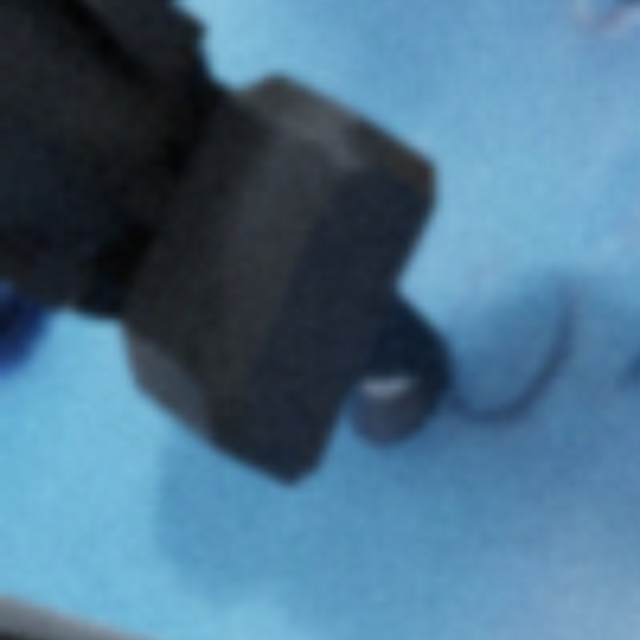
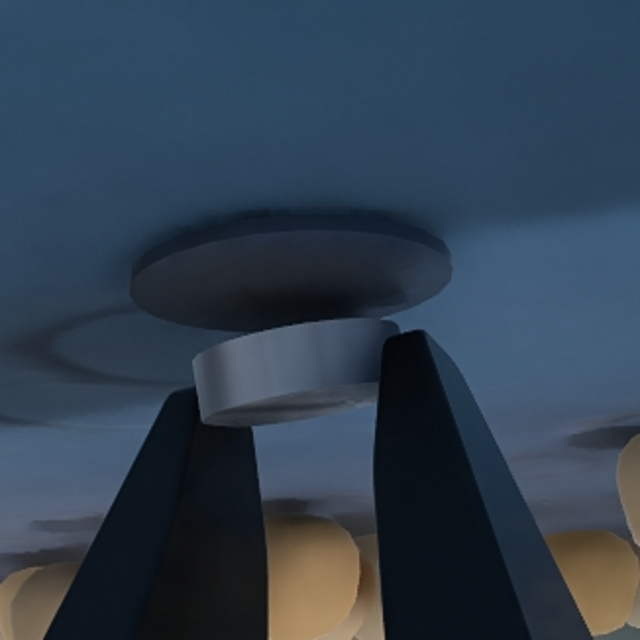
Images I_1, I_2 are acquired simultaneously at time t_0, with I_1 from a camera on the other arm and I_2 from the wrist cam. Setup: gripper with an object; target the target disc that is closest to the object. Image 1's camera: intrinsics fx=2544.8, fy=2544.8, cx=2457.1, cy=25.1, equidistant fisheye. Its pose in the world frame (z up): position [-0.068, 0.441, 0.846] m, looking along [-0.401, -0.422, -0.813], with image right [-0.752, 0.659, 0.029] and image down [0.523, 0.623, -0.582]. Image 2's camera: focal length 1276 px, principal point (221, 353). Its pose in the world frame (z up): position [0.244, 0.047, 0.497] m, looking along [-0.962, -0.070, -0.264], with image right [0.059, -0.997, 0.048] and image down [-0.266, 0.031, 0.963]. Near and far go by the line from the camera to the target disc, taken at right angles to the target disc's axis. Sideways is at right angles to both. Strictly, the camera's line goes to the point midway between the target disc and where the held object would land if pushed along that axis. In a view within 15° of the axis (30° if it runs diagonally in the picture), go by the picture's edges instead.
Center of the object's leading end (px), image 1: (398, 356)
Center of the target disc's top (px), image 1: (395, 380)
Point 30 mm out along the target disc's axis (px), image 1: (315, 308)
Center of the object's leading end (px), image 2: (295, 345)
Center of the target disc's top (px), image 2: (290, 288)
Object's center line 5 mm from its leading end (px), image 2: (304, 396)
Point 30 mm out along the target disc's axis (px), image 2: (311, 616)
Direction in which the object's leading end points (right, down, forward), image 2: [-0.16, -0.97, 0.19]
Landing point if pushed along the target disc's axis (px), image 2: (292, 303)
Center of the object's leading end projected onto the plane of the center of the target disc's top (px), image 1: (409, 366)
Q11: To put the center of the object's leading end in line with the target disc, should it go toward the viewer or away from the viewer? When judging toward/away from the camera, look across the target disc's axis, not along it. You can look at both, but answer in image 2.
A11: Toward
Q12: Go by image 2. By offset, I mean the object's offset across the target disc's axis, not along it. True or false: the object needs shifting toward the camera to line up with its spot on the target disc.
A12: True
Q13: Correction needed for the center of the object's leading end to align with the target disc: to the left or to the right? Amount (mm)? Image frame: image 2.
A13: 0.2 mm left
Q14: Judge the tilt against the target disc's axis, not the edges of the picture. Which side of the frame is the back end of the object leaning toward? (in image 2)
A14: Right
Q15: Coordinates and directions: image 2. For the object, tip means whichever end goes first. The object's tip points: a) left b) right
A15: a
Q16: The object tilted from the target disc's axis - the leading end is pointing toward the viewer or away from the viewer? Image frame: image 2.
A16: Toward
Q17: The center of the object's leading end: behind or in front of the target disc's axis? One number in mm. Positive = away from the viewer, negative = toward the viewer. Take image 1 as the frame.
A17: -1.3
